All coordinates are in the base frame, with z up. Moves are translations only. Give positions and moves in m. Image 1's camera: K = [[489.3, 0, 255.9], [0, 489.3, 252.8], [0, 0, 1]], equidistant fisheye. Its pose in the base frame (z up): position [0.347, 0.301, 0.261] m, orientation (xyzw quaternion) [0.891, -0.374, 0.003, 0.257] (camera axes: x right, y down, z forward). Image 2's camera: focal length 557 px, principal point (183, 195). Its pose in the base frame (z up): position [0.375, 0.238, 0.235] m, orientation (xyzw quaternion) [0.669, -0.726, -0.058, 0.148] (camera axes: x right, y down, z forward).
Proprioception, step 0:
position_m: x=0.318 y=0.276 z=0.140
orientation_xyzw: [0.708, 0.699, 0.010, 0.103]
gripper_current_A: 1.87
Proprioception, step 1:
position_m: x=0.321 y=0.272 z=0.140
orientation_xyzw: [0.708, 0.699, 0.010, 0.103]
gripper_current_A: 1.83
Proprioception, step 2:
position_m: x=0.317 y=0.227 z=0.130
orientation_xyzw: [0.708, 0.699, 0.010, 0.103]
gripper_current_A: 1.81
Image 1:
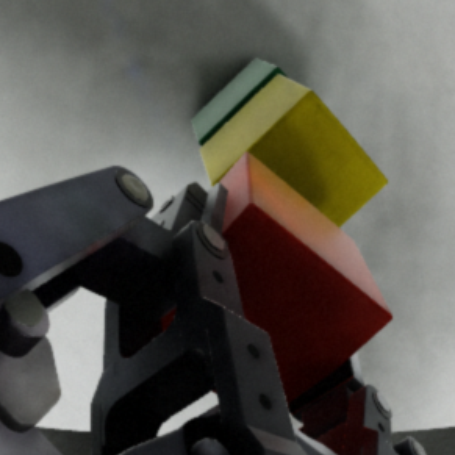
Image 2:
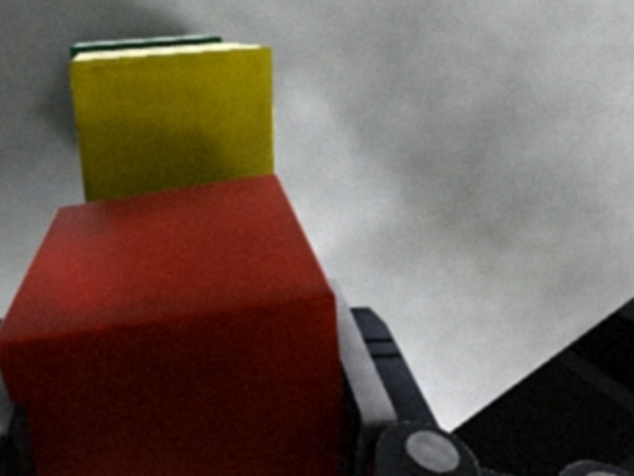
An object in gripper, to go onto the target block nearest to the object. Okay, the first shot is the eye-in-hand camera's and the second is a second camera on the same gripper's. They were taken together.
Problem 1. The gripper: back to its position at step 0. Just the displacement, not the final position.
x=0.001 y=0.049 z=0.010
